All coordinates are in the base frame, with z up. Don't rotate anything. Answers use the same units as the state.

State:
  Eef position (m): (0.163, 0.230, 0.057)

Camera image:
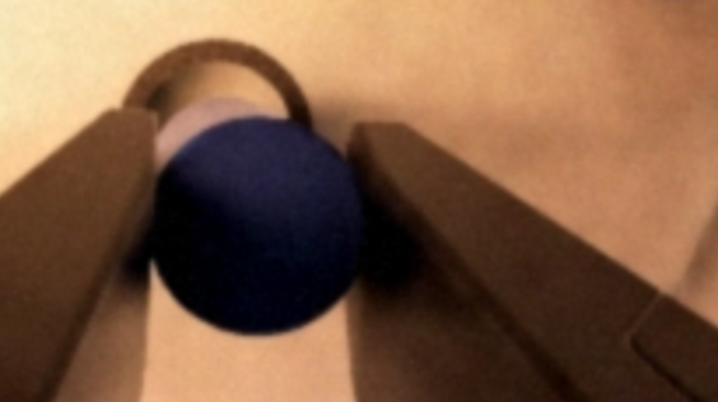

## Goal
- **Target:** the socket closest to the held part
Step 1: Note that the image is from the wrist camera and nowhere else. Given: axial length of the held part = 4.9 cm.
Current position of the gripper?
(0.163, 0.230, 0.057)
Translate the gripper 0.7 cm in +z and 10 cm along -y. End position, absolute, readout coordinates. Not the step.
(0.163, 0.130, 0.064)
